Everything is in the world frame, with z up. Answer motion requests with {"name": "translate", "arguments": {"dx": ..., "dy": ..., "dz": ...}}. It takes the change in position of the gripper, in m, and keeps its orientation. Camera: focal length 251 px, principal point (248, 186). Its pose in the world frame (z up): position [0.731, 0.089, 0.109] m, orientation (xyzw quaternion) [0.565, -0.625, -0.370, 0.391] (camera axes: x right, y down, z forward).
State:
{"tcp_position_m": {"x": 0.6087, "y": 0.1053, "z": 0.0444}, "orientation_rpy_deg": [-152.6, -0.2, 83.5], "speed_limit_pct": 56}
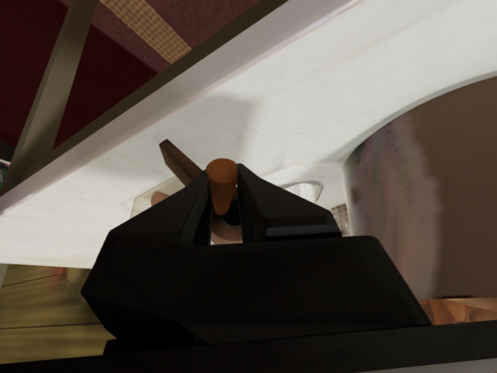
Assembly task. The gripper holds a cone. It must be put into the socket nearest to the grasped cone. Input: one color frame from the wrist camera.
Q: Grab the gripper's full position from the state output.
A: {"x": 0.6087, "y": 0.1053, "z": 0.0444}

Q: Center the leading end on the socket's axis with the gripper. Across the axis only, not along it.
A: {"name": "translate", "arguments": {"dx": -0.0015, "dy": -0.0086, "dz": 0.0009}}
